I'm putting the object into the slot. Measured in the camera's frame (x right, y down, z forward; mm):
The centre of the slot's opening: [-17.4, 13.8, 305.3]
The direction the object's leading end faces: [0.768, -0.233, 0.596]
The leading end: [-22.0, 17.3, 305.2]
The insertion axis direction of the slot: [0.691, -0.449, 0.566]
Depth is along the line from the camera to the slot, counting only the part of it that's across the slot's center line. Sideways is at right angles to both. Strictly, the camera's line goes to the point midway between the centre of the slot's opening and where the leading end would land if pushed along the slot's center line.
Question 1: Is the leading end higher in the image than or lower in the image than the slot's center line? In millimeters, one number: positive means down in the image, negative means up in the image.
0.4

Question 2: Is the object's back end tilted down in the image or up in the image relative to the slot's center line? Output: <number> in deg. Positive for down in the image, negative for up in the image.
-13

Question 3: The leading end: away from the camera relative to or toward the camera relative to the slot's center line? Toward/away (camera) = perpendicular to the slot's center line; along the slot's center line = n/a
Away
